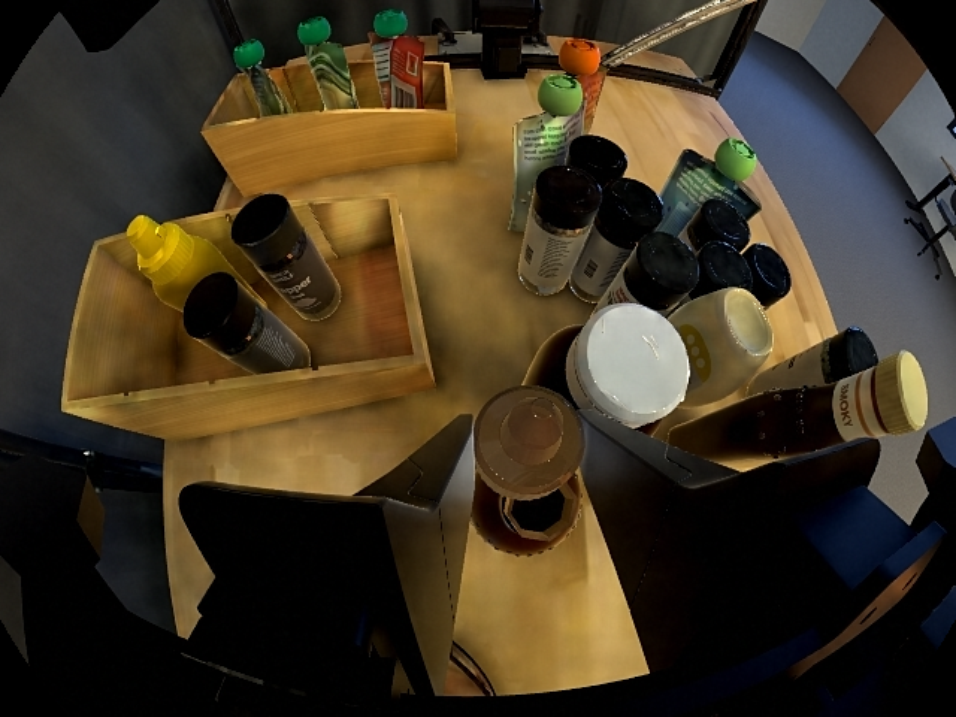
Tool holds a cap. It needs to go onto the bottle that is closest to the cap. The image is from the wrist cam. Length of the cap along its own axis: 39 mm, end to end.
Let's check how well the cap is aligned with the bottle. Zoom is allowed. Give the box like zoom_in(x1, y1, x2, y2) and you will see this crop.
zoom_in(380, 370, 670, 660)
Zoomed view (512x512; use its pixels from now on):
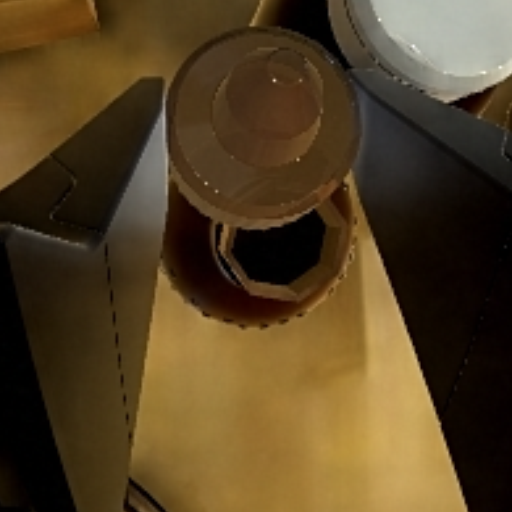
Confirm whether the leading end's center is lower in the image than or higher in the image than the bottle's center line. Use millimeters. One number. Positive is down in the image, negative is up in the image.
-18.6
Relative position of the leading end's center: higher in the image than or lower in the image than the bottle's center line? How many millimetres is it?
18.6 mm higher
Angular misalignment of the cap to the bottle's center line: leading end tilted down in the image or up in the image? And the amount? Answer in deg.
8.7° down
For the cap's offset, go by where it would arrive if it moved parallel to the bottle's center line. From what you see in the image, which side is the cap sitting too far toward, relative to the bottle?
The left
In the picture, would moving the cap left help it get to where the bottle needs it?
No
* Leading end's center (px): (254, 141)
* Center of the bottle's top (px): (287, 241)
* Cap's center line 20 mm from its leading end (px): (268, 110)
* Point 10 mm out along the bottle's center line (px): (297, 245)
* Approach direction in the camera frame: [-0.01, 0.31, 0.95]
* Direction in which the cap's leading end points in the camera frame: [0.02, 0.45, 0.89]
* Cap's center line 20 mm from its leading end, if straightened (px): (273, 131)
